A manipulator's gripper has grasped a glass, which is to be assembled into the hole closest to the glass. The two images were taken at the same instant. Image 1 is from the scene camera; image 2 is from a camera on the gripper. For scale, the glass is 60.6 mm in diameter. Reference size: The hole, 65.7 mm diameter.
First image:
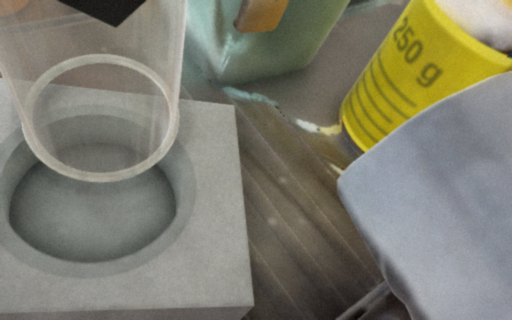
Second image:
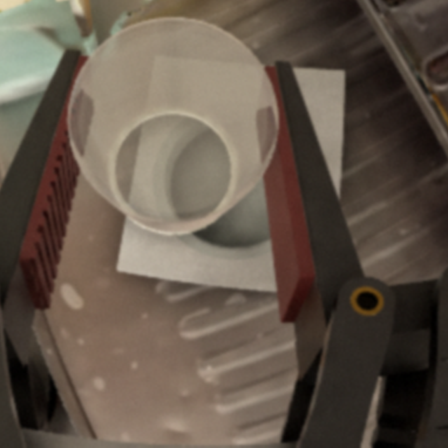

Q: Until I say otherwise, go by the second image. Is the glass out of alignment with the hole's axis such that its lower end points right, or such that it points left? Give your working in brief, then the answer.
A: Lower end at (173, 169)
50 mm back along its center line: (173, 156)
If it were straight, that would be at (155, 145)
The difference has a component of 17.3 px right
At about 2.68 px/mm, that's 17.3 / 2.68 = 6.5 mm
Its tail end leans asin(6.5 / 50) = 7° that way, so its lower end points left
Final answer: Left
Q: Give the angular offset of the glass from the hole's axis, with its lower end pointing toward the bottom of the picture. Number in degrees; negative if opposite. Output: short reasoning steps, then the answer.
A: Lower end at (173, 169)
50 mm back along its center line: (173, 156)
If it were straight, that would be at (155, 145)
The difference has a component of 10.3 px toward the bottom of the picture
At about 2.58 px/mm, that's 10.3 / 2.58 = 4.0 mm
Its tail end leans asin(4.0 / 50) = 5° that way, so its lower end points toward the top of the picture
Final answer: -5
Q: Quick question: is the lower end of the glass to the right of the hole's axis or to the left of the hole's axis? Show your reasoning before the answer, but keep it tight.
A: Lower end at (173, 169), hole at (235, 178)
Gap along the axis ≈ 4.5 mm
Pushed straight in, it lands at (174, 171)
Its miss has a component of 60.7 px left
Scale that way ≈ 2.16 px/mm
Offset = 60.7 / 2.16 = 28.1 mm
Final answer: Left
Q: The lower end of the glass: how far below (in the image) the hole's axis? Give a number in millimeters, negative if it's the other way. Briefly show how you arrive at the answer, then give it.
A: Lower end at (173, 169), hole at (235, 178)
Gap along the axis ≈ 4.5 mm
Pushed straight in, it lands at (174, 171)
Its miss has a component of 8.2 px toward the top of the picture
Scale that way ≈ 2.07 px/mm
Offset = 8.2 / 2.07 = 4.0 mm
Final answer: -4.0
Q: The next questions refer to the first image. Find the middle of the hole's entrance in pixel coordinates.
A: (97, 180)
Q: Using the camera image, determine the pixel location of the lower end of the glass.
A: (104, 116)
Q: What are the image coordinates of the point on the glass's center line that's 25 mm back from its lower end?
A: (99, 80)
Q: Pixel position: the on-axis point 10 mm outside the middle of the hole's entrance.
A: (97, 166)
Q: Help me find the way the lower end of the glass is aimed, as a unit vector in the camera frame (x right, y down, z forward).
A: [-0.24, 0.44, 0.87]
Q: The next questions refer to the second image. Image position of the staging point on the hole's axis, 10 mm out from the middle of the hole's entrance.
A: (234, 174)
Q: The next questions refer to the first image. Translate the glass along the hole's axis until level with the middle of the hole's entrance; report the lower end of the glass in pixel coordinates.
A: (104, 123)
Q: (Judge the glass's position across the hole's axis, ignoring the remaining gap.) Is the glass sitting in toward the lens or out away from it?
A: out
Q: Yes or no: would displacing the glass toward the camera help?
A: Yes
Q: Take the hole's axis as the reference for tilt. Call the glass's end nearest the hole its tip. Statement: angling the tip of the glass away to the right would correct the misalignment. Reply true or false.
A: false
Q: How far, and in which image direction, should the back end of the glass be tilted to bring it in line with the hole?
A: 4° to the right
